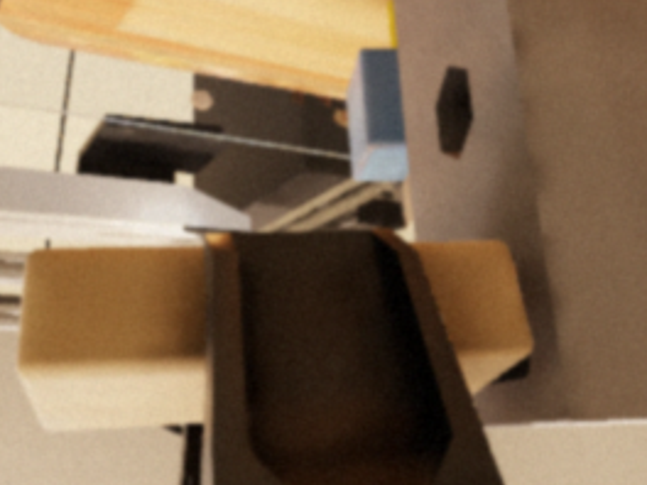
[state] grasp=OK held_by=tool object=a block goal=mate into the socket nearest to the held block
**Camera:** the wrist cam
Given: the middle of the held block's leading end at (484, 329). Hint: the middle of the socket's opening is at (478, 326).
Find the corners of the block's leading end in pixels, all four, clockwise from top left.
(512, 236), (541, 352), (460, 409), (441, 311)

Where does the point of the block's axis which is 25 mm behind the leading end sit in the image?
(313, 335)

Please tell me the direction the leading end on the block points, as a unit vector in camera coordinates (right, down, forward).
[0.98, 0.01, 0.19]

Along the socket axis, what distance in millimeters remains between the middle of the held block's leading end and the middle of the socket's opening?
2.8 mm

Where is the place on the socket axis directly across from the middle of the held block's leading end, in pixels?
(461, 326)

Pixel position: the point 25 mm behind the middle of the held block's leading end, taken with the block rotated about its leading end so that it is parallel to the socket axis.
(312, 331)

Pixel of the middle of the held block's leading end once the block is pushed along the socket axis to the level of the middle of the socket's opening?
(502, 328)

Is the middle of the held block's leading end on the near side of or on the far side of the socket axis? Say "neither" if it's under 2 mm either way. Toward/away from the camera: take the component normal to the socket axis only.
near side

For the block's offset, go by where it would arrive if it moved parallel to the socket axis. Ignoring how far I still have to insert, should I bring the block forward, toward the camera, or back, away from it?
I should bring it back.

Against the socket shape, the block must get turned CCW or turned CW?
CW

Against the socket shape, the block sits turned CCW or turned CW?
CCW
